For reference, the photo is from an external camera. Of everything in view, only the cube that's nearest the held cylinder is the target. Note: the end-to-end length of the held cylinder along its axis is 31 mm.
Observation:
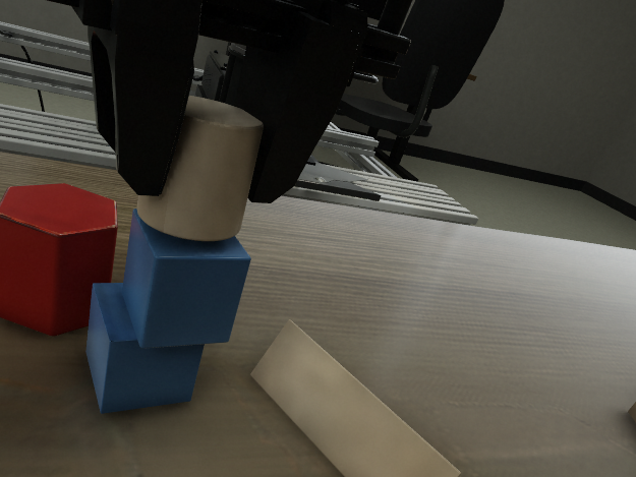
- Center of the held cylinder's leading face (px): (189, 219)
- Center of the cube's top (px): (191, 232)
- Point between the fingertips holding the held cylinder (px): (193, 179)
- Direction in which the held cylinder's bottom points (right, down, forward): [-0.24, 0.86, 0.46]
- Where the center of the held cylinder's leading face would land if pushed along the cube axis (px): (187, 228)

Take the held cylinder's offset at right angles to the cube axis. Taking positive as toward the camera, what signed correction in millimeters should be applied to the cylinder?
+1.7 mm

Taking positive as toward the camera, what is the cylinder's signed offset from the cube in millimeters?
-1.7 mm

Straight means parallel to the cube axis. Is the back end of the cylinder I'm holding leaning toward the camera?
No.

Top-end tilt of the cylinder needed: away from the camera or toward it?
The top end needs tilting 2° toward the camera.
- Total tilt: 2 degrees
